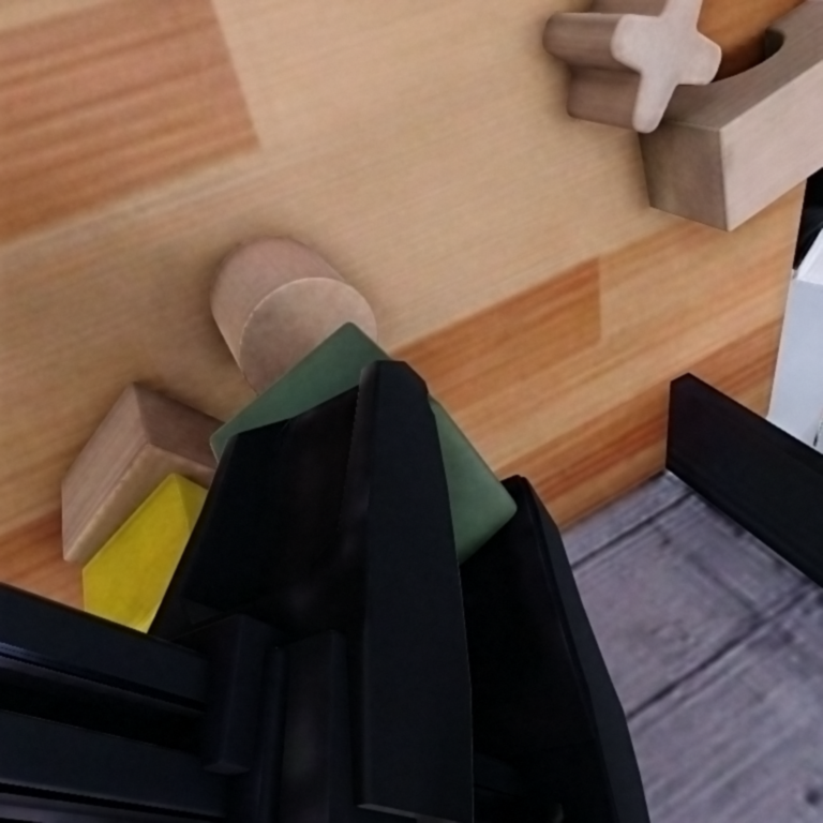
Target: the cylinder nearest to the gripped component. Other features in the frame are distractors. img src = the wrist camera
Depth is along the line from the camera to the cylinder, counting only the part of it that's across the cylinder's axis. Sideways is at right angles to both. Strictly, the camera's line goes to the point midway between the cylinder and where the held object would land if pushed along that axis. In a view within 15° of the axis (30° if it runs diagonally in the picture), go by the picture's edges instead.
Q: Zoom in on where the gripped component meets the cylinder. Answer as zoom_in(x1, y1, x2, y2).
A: zoom_in(0, 170, 490, 660)
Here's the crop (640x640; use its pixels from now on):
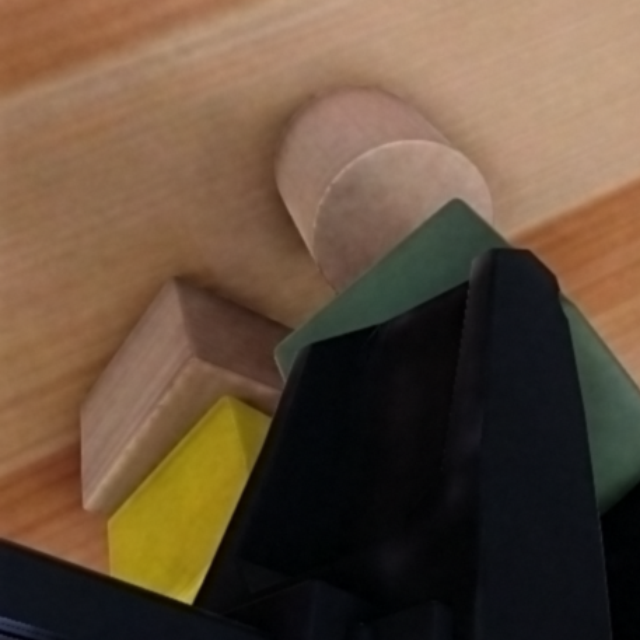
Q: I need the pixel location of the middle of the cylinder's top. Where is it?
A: (408, 231)
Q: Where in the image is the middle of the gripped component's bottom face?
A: (429, 338)
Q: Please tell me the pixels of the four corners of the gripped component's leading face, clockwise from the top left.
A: (266, 350), (459, 189), (566, 327), (404, 465)
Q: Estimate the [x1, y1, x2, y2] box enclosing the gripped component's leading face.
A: [266, 189, 566, 465]
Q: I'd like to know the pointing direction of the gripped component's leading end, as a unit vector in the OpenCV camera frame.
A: [-0.43, -0.47, 0.77]
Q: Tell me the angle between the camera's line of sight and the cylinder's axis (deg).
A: 31
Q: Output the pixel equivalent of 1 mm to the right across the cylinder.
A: 6.7
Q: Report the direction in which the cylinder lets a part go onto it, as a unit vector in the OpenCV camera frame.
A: [-0.44, -0.48, 0.76]
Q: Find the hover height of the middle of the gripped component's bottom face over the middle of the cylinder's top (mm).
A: 27.4
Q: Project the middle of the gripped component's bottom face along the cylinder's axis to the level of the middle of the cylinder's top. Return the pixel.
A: (366, 245)
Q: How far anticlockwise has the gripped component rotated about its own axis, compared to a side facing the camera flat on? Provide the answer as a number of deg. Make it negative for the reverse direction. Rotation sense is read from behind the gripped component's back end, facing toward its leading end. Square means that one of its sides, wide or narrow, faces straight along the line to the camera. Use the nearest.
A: +8
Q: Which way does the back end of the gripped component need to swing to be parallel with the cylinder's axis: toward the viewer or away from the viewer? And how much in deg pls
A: 1 degree away
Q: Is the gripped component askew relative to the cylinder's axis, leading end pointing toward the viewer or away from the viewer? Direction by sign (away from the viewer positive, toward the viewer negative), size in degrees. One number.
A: +1
